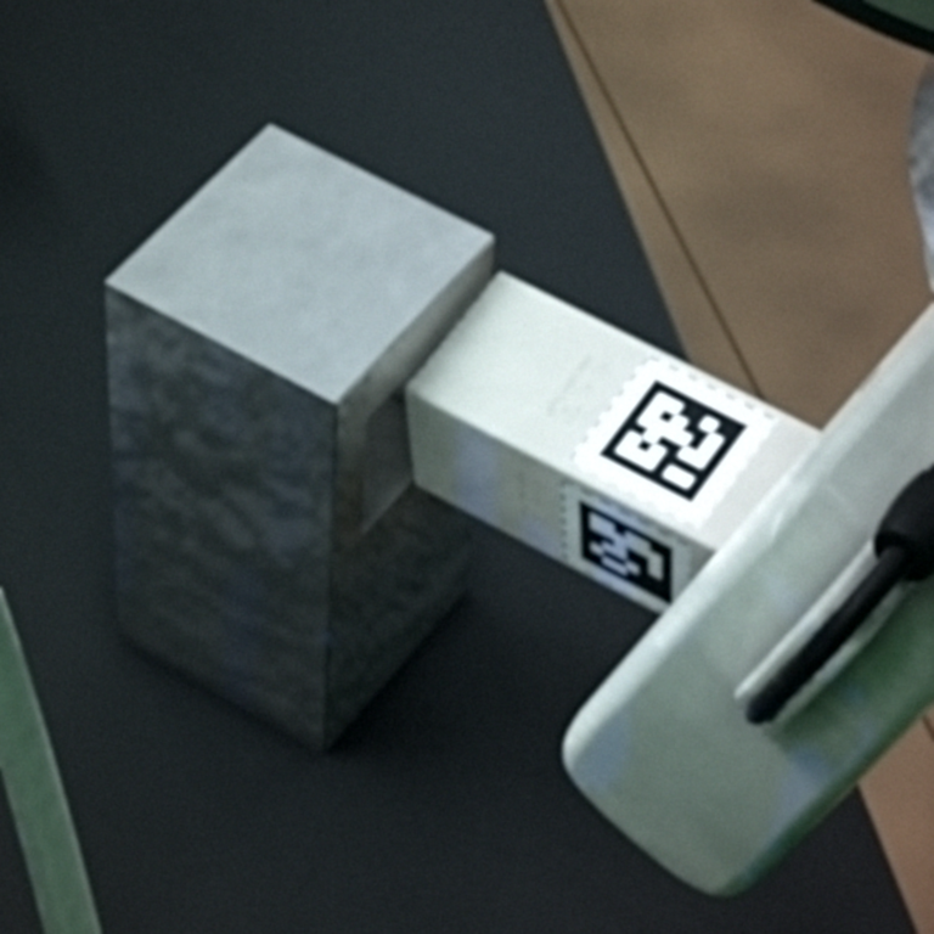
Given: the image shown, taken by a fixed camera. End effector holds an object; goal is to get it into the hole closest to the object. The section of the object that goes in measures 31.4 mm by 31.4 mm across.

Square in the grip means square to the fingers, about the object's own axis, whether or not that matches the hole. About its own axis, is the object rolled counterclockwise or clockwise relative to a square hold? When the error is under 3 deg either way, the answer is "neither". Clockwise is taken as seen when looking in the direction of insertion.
Counterclockwise

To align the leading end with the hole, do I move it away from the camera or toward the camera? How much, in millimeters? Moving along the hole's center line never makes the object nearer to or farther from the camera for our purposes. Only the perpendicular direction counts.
Toward, 3.9 mm

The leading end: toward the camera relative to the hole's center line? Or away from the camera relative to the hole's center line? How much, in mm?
Away, 3.9 mm

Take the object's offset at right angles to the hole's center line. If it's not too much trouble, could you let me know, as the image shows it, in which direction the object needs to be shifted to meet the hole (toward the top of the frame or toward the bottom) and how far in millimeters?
Toward the bottom of the frame, 11.3 mm

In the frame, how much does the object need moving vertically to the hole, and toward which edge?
11.3 mm, toward the bottom edge

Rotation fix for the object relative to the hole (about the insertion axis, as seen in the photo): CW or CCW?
CW

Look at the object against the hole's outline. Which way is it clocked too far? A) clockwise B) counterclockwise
B

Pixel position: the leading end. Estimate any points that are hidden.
[455, 377]

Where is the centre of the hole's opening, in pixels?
[413, 424]

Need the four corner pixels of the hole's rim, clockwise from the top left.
[466, 312], [458, 430], [361, 536], [366, 418]

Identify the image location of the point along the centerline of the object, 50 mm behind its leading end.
[685, 496]

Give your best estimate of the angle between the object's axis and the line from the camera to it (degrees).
69.3 deg

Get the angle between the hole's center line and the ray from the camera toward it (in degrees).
69.6 deg

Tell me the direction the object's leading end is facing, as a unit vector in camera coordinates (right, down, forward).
[-0.83, -0.44, 0.34]

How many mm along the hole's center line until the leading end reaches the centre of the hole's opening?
1.6 mm

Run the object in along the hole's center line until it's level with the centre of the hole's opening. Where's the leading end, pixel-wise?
[448, 374]
